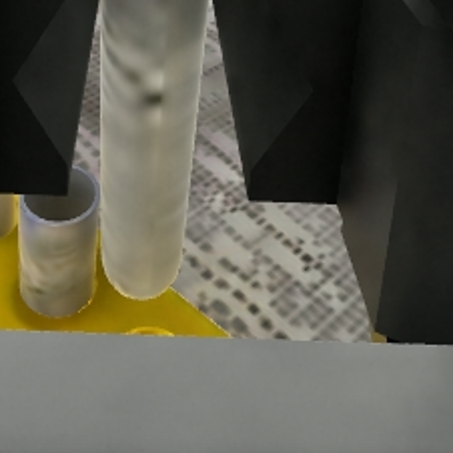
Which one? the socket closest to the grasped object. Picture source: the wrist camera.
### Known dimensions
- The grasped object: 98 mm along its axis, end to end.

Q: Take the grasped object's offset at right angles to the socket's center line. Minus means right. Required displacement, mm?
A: -3.1 mm

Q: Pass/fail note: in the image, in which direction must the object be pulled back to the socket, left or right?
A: Right

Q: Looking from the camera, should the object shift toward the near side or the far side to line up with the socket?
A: Near side

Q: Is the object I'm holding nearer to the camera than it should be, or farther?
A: It's farther than it should be.

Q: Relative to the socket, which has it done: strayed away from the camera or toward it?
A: away

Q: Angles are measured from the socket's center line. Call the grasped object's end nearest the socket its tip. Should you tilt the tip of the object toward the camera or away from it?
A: toward

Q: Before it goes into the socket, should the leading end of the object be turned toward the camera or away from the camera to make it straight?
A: toward
